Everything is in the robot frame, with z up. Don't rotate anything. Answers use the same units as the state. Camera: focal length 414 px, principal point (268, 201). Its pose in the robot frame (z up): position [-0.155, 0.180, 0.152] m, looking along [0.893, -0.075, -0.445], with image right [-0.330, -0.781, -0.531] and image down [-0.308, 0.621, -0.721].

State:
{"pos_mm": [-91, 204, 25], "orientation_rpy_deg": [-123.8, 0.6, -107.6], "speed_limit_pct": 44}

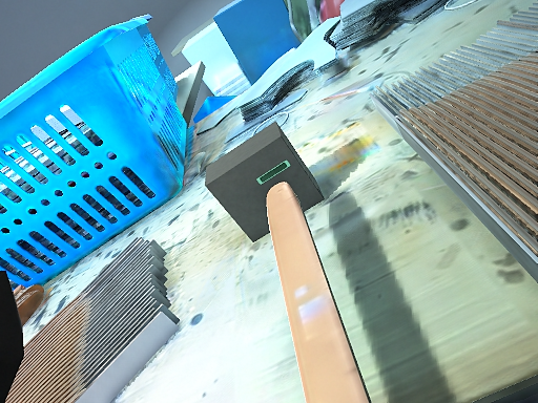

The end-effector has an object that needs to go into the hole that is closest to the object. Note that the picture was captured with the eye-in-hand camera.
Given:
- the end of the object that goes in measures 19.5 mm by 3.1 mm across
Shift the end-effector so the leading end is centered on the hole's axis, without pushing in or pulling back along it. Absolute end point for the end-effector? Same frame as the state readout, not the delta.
[-91, 203, 27]
